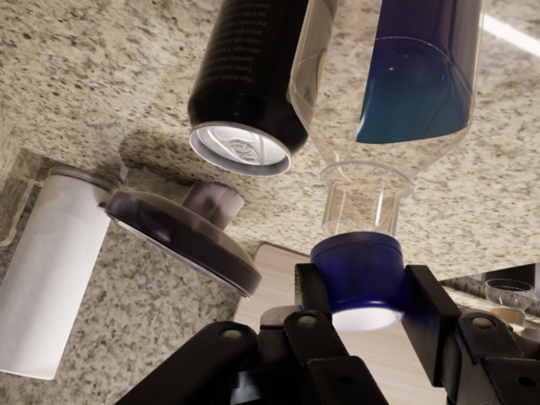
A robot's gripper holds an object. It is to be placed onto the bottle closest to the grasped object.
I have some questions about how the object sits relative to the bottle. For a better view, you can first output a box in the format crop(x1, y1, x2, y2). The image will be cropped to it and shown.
crop(300, 200, 460, 360)
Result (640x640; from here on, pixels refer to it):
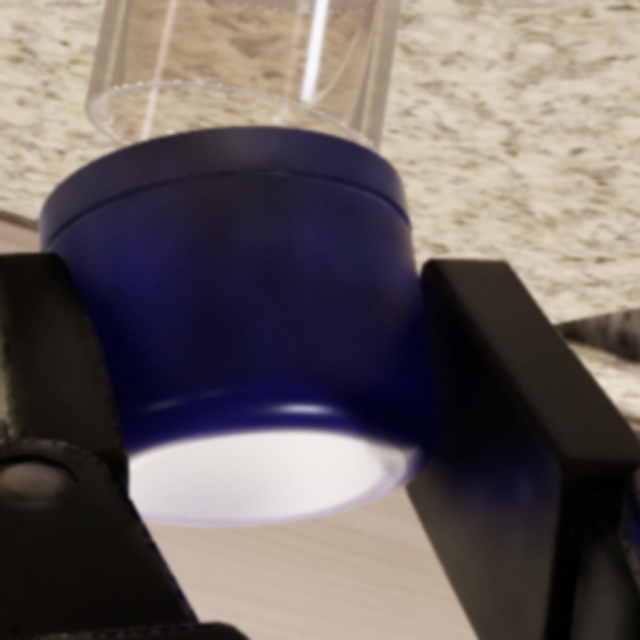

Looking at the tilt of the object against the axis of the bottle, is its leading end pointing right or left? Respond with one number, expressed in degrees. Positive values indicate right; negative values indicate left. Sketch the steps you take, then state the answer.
Leading end at x=219, y=210
20 mm back along its center line: x=247, y=436
If it were straight, that would be at x=178, y=442
The difference has a component of 65.5 px right
At about 12.72 px/mm, that's 65.5 / 12.72 = 5.1 mm
Its rear end leans asin(5.1 / 20) = 15° that way, so its leading end points left
Final answer: -15

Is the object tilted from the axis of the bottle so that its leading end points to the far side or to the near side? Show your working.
If it were straight, the object would be seen about 73° from end-on
It's seen about 64° from end-on
Its rear end leans 73 - 64 = 9° to the near side, so its leading end points to the far side
Final answer: far side

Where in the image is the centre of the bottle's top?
x=229, y=134

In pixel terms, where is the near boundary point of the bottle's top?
x=238, y=84

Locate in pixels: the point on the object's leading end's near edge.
x=225, y=124

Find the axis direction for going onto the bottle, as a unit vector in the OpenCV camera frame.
[0.22, -0.91, 0.34]

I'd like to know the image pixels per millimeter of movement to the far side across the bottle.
3.7

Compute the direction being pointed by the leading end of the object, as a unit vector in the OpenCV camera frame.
[-0.02, -0.85, 0.53]

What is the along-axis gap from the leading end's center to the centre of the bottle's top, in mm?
6.9 mm

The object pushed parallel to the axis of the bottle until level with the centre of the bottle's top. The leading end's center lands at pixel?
x=232, y=134
